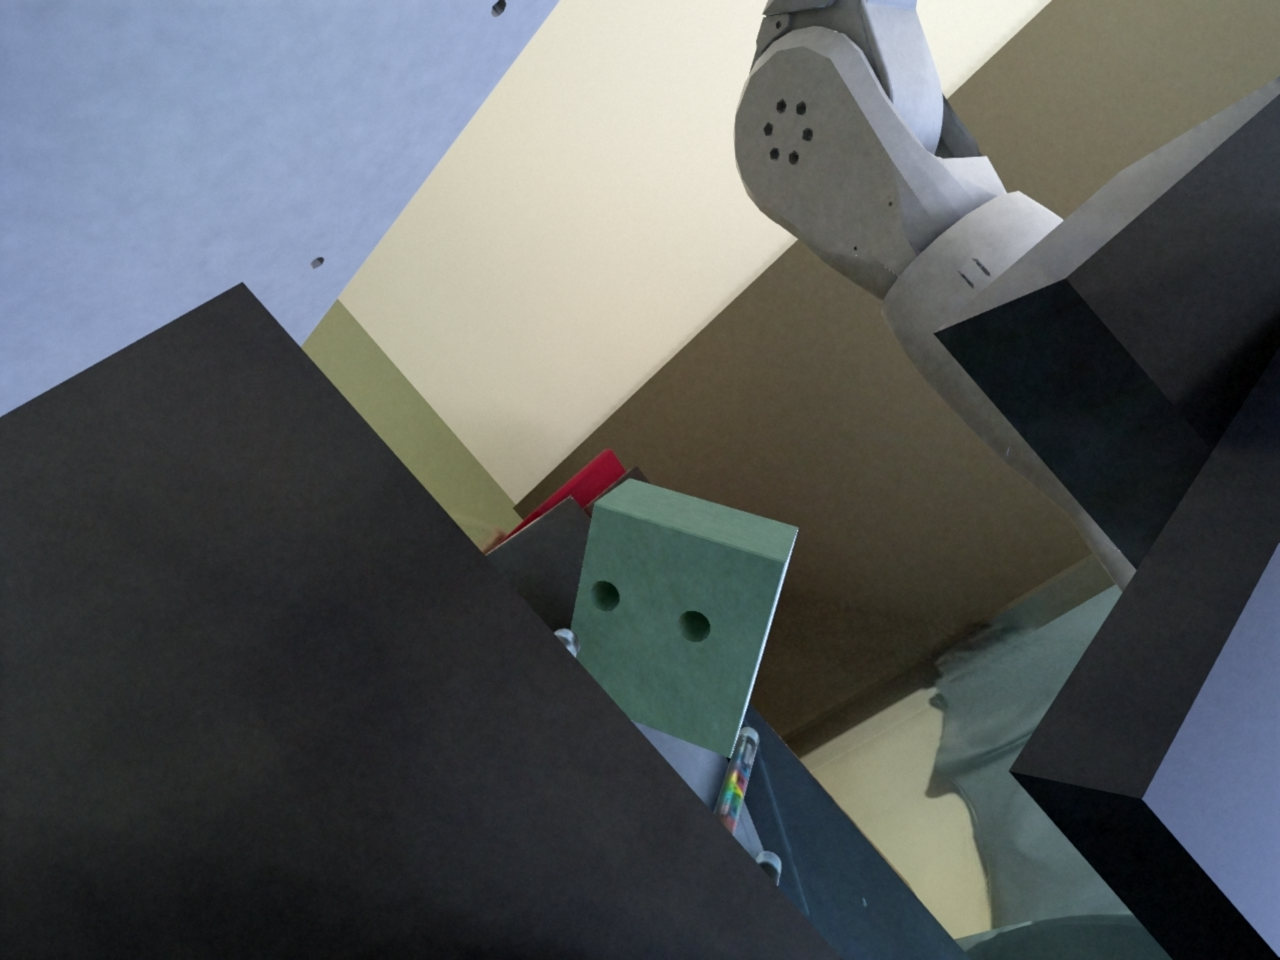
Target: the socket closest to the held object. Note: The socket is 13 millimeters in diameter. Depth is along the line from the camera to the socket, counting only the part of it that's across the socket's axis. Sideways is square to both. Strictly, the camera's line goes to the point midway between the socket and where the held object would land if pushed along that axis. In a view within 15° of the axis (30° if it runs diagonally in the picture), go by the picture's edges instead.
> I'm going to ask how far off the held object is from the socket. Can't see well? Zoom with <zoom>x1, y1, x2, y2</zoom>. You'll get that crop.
<zoom>520, 560, 650, 690</zoom>
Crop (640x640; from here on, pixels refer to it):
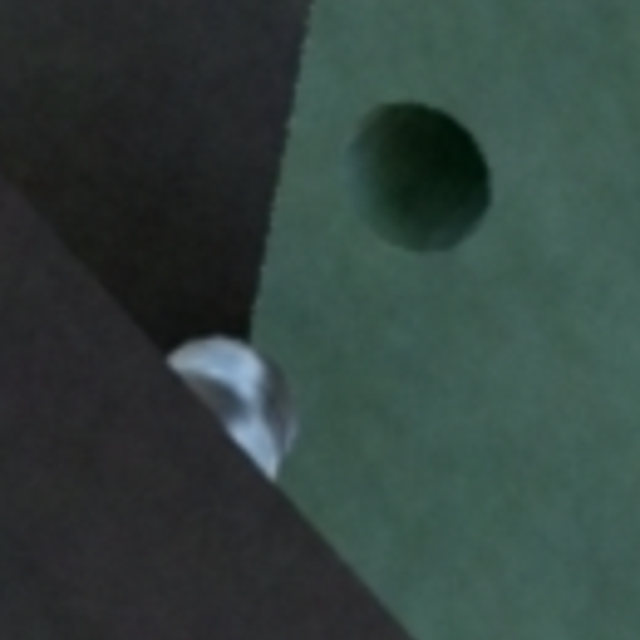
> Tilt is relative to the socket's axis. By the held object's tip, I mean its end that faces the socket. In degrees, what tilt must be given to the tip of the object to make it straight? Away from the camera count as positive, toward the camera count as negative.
-15°
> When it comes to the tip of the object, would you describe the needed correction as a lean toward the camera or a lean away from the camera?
Toward
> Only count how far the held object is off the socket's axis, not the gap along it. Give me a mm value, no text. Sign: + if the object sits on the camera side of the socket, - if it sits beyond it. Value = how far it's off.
-7
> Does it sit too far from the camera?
Yes.
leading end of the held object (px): (223, 409)
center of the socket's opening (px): (415, 177)
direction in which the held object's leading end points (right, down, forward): [0.08, -0.10, 0.99]
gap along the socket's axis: 29 mm
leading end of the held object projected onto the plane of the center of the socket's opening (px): (373, 245)
